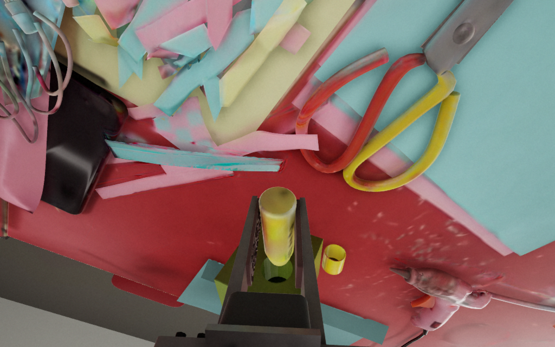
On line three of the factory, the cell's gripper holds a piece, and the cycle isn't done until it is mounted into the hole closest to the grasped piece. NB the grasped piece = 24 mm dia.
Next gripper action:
Swing the piece's rear end 11° farther from the camera, pivoting on its leading end. Move the piece 2.6 mm left and 4.5 mm closer to the camera. Then push it straight in.
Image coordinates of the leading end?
[279, 256]
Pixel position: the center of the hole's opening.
[276, 267]
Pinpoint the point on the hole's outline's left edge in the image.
[260, 268]
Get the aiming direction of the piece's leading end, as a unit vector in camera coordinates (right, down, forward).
[0.02, 0.67, 0.74]
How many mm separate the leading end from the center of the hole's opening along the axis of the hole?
10.1 mm
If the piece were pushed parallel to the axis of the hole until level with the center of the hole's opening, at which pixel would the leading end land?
[279, 263]
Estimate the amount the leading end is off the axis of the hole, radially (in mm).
5.2
